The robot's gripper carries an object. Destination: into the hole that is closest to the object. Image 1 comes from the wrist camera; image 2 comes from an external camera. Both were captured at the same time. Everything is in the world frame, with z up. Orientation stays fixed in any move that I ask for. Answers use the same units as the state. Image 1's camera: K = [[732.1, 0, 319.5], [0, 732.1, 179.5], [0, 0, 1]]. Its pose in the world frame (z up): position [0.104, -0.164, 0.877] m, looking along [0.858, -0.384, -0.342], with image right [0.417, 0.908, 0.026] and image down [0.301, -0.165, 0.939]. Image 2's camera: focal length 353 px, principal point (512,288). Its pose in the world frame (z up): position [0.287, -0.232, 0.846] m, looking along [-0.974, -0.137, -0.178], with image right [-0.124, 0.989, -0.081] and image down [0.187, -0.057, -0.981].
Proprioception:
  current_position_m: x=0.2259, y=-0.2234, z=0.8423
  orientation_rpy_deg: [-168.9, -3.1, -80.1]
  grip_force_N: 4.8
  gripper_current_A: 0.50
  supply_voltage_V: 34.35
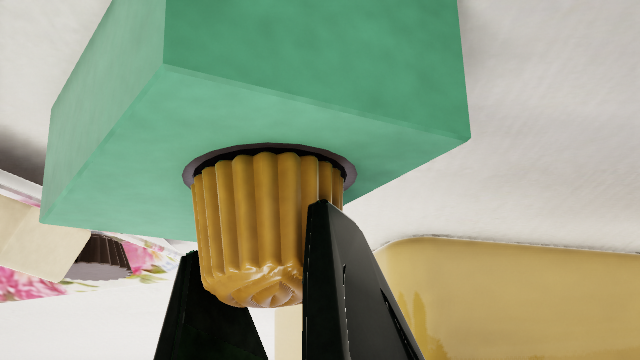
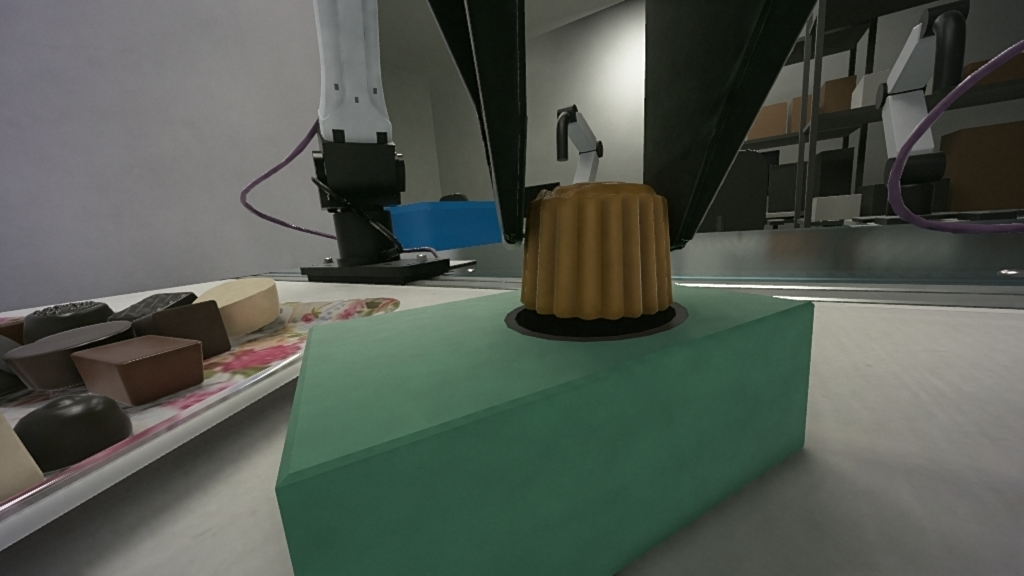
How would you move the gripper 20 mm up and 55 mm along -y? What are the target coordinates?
x=0.2259, y=-0.2784, z=0.8623
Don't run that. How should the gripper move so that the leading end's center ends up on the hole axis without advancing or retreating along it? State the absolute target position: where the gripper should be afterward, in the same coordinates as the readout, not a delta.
x=0.2280, y=-0.2240, z=0.8423
